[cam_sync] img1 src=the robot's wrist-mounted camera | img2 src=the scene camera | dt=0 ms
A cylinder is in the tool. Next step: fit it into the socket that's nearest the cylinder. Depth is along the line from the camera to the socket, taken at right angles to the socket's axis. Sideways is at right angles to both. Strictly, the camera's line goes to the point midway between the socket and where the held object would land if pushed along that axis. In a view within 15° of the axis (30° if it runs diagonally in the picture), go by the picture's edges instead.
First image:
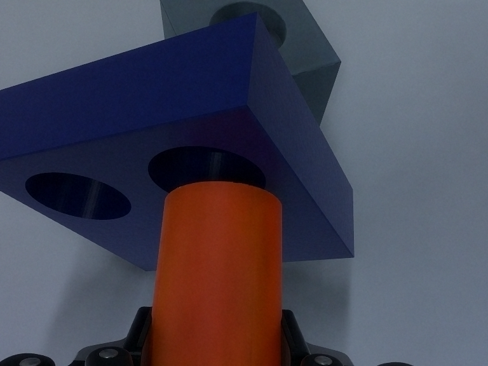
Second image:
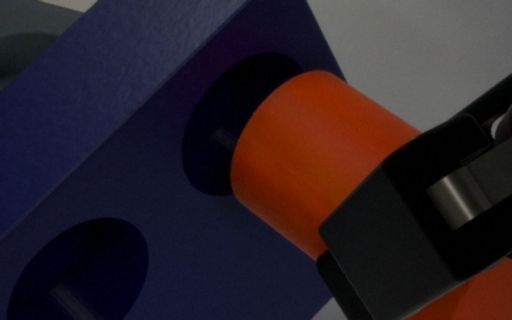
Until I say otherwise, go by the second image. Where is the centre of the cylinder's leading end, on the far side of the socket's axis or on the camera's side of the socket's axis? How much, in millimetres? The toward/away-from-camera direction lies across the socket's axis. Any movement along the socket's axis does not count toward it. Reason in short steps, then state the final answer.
The second image: leading end at (289, 140), socket at (247, 125)
The first image: leading end at (223, 205), socket at (207, 178)
Let g be the gap along the axis, d the offset away from the second image's camera, and s the offset downward in the second image
s ≈ -3.8 mm
In the second image it looks 12.1 mm out along the axis: 0.78 g + 0.63 d = 12.1
In the first image it looks 7.9 mm across the axis (right is positive): 0.74 d - 0.68 s = 7.9
Solving: g = 9.7 mm, d = 7.2 mm
Final answer: 7.2 mm to the far side

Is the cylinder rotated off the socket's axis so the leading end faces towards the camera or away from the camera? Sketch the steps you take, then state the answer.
Leading end at (289, 140)
50 mm back along its center line: (417, 232)
If it were straight, that would be at (411, 229)
The difference has a component of 7.3 px away from the camera
At about 1.95 px/mm, that's 7.3 / 1.95 = 3.7 mm
Its tail end leans asin(3.7 / 50) = 4° that way, so its leading end points towards the camera
Final answer: Towards
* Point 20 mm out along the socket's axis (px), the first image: (200, 225)
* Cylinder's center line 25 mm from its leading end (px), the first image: (219, 268)
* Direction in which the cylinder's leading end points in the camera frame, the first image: [0.04, -0.90, 0.43]
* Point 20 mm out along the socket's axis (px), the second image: (292, 159)
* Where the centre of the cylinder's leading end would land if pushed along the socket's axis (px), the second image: (267, 124)
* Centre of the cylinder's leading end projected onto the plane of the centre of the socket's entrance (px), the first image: (226, 184)
